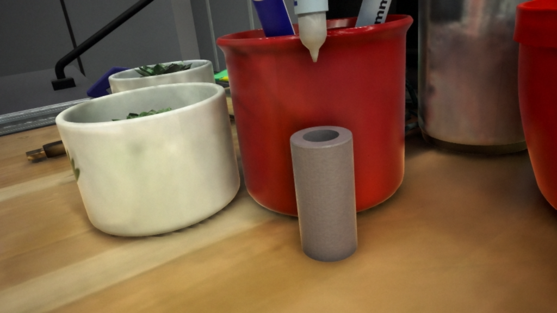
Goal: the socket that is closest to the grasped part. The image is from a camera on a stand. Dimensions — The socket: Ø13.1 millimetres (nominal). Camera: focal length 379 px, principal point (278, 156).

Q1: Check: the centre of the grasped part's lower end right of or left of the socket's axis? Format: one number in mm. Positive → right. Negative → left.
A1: 0

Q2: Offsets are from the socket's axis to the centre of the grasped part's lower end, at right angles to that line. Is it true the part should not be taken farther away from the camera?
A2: No

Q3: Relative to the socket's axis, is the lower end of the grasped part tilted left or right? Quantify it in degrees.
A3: 0°

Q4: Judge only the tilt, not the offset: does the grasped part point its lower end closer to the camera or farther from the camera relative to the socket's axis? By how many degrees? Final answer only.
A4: closer, 2°

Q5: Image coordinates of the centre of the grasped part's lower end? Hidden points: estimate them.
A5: (315, 61)

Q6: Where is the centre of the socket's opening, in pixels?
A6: (320, 135)

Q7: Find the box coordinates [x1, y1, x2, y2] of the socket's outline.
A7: [302, 129, 339, 141]

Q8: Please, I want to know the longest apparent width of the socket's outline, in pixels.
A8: 37 px

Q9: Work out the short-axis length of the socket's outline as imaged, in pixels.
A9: 12 px

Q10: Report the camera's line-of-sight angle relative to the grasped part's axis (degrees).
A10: 84°

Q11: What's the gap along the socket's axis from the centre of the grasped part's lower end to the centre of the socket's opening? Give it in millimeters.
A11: 27 mm

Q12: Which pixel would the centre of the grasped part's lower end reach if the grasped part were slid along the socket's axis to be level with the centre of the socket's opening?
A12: (321, 139)
